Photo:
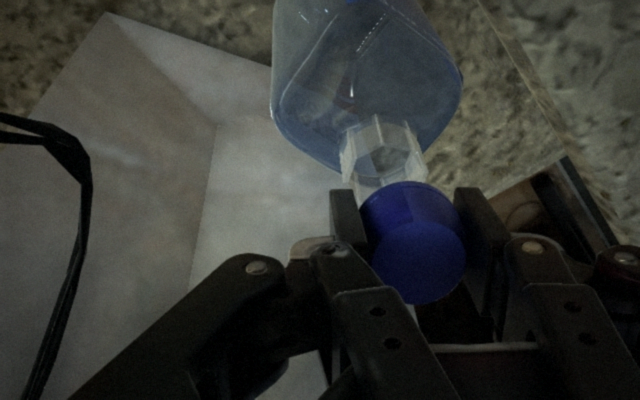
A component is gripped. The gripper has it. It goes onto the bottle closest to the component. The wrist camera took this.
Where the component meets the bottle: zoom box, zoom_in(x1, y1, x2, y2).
zoom_in(290, 80, 510, 300)
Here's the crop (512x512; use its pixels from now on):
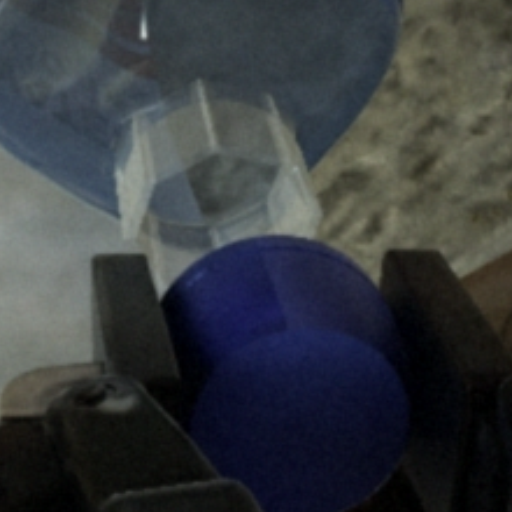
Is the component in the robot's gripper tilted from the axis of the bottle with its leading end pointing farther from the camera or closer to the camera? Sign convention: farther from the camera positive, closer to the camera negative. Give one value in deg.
14
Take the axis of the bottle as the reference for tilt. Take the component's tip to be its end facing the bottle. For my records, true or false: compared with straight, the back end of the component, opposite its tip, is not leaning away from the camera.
True
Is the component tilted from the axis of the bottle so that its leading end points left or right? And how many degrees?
3° left
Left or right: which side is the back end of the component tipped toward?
Right
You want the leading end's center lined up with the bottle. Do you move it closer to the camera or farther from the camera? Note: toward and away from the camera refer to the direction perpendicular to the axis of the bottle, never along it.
closer
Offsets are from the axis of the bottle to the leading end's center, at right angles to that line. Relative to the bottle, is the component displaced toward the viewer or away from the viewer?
Away from the viewer
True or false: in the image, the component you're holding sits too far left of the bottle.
False
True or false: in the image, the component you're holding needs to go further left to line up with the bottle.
True
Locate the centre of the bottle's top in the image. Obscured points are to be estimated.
[223, 228]
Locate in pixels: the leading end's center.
[267, 347]
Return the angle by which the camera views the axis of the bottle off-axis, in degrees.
36
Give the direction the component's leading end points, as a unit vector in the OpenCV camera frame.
[-0.03, -0.38, 0.92]
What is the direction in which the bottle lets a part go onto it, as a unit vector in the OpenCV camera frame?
[-0.04, -0.60, 0.80]
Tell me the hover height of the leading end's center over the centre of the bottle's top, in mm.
13
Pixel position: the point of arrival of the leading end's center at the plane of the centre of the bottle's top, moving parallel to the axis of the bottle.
[252, 287]
